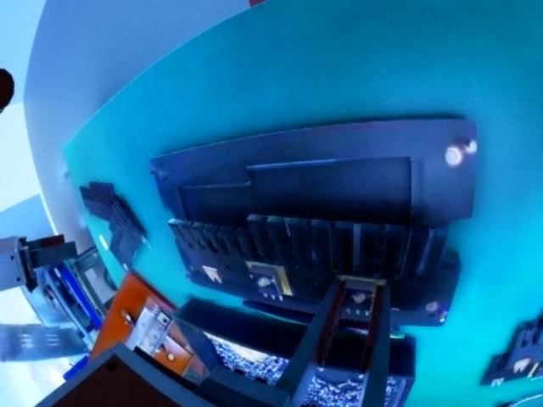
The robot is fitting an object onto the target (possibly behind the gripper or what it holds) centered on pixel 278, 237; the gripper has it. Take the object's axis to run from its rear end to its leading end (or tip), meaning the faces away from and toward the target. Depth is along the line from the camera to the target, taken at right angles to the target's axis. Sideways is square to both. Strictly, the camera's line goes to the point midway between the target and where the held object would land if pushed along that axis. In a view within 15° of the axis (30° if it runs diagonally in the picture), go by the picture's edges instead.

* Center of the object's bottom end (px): (285, 261)
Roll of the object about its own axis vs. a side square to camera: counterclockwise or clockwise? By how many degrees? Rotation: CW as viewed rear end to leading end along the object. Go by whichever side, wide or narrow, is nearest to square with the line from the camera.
Counterclockwise, 26°
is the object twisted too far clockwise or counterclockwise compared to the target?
clockwise
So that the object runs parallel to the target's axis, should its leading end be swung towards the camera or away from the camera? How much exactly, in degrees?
Away, 10°
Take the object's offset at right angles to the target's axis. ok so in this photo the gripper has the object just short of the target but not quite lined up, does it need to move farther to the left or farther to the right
farther to the left
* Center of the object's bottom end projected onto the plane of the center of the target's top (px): (294, 249)
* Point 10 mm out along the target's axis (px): (270, 246)
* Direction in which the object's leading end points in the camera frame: [0.38, -0.59, 0.71]
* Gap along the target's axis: 13.4 mm
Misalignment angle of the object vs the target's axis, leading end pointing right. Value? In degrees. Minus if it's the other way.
-11
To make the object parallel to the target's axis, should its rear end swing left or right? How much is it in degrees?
Left, 11°
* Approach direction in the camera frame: [0.46, -0.37, 0.81]
